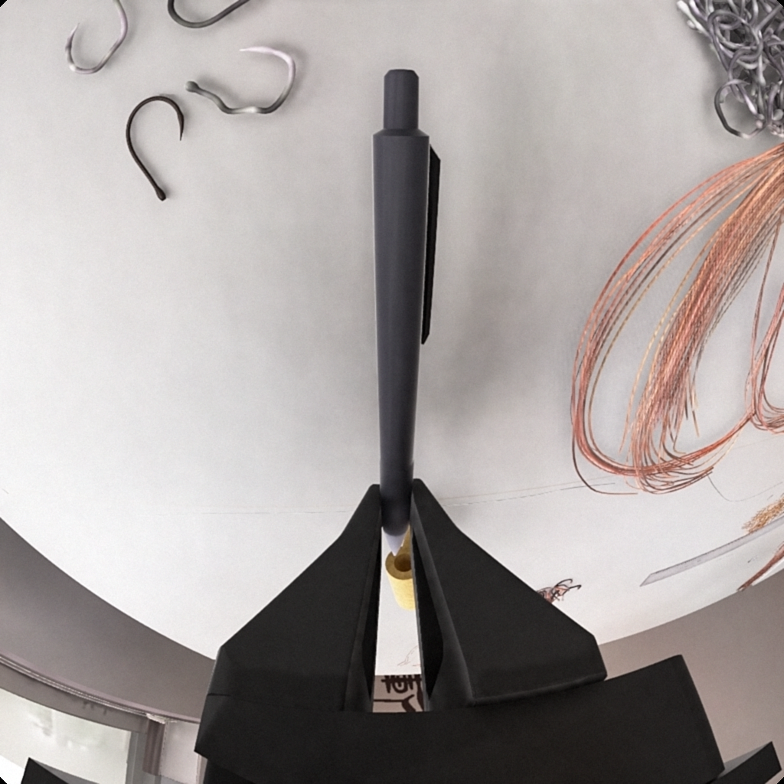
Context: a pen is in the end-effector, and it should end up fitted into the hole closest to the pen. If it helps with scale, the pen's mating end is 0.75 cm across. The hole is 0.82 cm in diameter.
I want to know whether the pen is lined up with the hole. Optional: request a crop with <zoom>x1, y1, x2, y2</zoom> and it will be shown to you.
<zoom>330, 510, 430, 610</zoom>
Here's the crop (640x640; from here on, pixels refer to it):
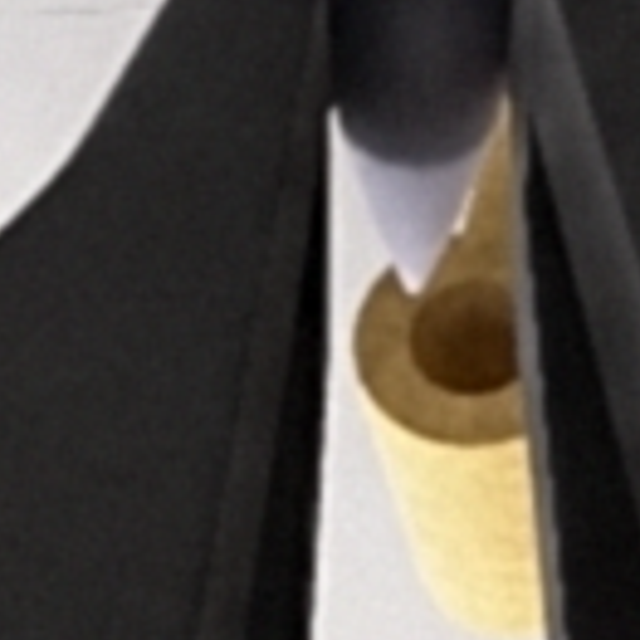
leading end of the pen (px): [414, 287]
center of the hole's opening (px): [474, 336]
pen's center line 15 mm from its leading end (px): [418, 179]
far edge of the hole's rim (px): [460, 279]
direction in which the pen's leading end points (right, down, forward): [-0.01, 0.75, 0.67]
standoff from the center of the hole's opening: 8.9 mm
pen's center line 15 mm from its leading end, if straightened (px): [385, 172]
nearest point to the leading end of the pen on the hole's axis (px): [462, 277]
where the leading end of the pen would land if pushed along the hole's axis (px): [428, 346]

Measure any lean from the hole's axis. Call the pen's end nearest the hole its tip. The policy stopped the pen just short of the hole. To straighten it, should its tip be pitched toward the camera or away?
Its tip should be pitched toward the camera.

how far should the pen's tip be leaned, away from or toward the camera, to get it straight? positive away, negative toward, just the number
-2.9°

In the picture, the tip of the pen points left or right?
left

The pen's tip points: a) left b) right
a

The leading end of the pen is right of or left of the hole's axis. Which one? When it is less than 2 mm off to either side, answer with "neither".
left

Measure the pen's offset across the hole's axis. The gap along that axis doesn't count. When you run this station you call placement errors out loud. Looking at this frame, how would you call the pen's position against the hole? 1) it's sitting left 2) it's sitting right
1
